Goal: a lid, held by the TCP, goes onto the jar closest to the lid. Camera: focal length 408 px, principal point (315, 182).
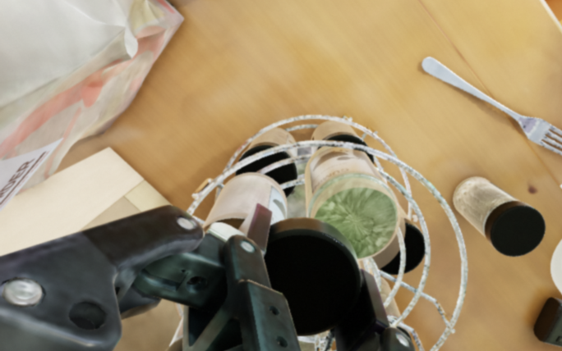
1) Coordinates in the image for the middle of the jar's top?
(354, 221)
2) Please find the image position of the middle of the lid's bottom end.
(301, 269)
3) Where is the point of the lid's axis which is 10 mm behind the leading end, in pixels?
(300, 282)
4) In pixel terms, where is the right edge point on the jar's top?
(396, 215)
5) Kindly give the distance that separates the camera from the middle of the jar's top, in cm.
18.3 cm
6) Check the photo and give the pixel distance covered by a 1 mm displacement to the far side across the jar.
2.1
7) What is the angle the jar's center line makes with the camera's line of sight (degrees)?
23
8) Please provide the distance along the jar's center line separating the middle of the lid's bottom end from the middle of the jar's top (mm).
22.3
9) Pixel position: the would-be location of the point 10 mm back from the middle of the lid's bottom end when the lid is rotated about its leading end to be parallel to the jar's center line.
(301, 282)
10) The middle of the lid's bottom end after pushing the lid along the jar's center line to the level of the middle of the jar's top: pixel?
(301, 245)
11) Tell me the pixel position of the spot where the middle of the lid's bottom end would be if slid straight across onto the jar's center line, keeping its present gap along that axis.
(362, 243)
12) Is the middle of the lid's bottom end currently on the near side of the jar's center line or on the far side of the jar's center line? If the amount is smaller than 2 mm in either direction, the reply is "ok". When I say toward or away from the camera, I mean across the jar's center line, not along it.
Far side
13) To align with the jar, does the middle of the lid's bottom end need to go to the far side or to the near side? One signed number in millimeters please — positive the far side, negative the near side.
-7.4
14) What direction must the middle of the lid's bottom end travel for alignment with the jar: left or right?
Right
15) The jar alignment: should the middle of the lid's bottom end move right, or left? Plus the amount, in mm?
25.4 mm right
